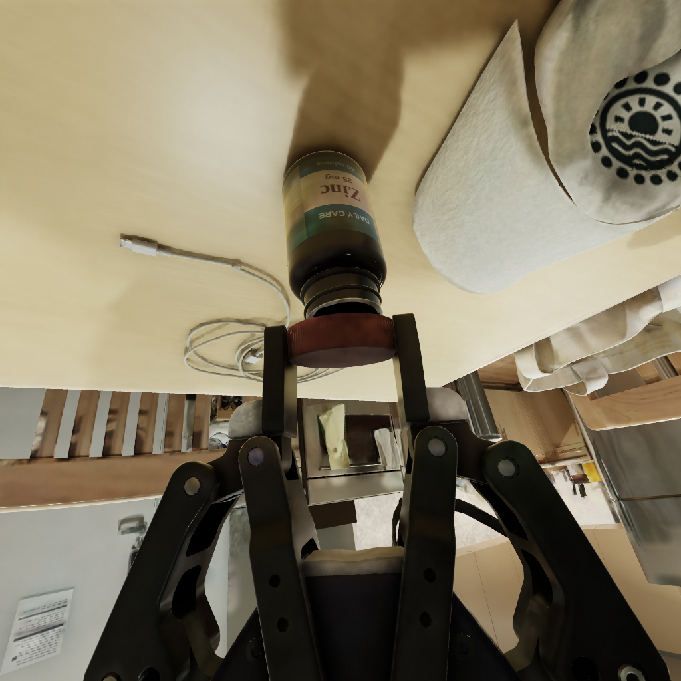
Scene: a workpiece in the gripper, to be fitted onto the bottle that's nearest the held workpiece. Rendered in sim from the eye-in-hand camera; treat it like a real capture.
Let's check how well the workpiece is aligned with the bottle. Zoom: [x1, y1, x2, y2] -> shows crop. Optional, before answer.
[220, 150, 440, 370]
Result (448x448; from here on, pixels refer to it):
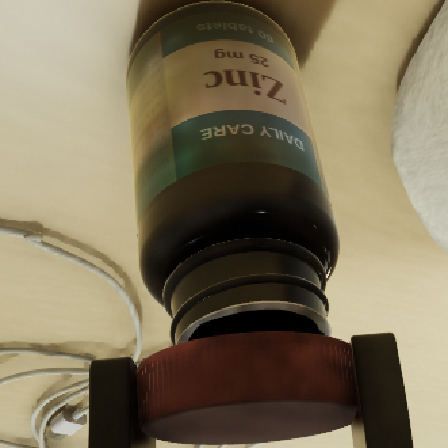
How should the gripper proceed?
Tilt the workpiece's tail end 4.1° to the right and 11.8° nearer to the camera, pivoting on its leading end. Shift the workpiece 2 mm to the right and 20 mm further from the camera. Then push it straight on.
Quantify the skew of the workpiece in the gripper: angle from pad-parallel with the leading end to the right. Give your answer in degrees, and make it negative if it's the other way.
-0.3
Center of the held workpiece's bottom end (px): (248, 367)
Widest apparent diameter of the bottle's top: 158 px
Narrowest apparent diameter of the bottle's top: 77 px
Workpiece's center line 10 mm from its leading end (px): (252, 421)
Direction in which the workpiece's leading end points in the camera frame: [-0.07, -0.97, 0.24]
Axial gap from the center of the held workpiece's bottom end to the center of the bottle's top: 15 mm
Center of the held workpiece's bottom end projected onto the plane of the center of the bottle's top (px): (237, 298)
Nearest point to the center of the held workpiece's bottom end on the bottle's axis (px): (263, 411)
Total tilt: 12.5°
